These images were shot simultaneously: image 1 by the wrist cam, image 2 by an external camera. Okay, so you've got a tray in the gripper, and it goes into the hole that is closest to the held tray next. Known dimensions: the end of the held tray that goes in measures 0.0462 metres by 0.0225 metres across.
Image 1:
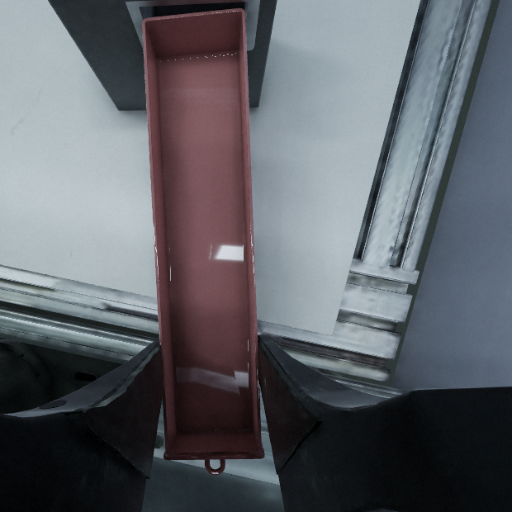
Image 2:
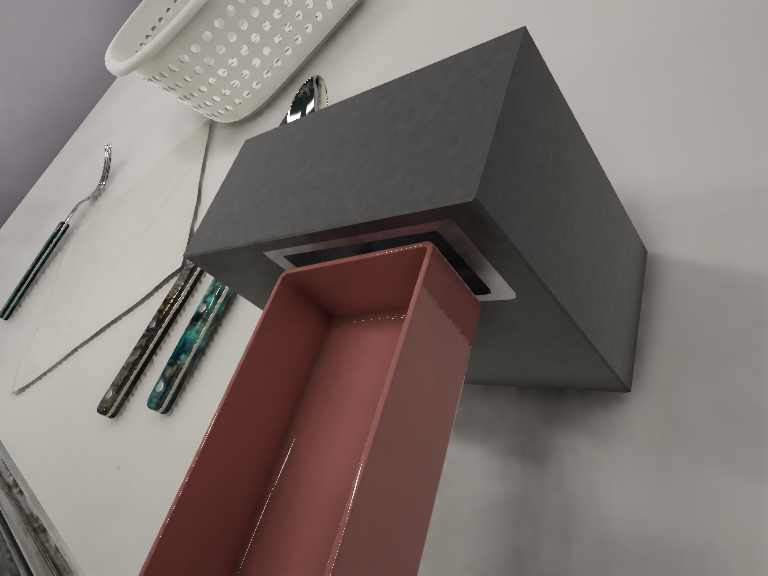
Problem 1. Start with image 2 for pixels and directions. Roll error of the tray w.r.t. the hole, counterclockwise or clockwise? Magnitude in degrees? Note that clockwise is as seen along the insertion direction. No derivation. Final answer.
Clockwise, 1 degree

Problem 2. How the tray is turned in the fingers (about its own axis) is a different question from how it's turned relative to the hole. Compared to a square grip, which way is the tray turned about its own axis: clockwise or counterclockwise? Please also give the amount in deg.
Counterclockwise, 1 degree

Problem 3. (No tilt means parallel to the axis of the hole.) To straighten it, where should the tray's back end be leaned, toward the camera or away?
It should be leaned away from the camera.

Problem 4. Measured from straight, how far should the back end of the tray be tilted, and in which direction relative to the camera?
5°, away from the camera
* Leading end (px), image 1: (195, 35)
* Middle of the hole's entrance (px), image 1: (195, 28)
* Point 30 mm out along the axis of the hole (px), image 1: (195, 96)
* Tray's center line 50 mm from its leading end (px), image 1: (200, 142)
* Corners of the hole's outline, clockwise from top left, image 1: (138, 6), (248, 1), (244, 46), (152, 50)
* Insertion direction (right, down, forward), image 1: [0.02, -0.99, -0.12]
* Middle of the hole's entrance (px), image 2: (382, 273)
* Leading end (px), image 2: (378, 284)
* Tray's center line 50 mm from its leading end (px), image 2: (302, 496)
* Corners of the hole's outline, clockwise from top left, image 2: (282, 256), (436, 230), (495, 294), (344, 304)
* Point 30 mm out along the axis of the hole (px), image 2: (340, 391)
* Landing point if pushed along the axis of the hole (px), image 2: (382, 274)
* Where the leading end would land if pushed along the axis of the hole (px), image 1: (195, 28)

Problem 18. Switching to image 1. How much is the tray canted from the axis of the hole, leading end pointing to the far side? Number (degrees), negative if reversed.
4

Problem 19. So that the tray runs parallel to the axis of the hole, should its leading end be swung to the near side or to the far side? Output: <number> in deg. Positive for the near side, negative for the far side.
4

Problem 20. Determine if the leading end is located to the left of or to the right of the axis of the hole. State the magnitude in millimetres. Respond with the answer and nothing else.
0 mm
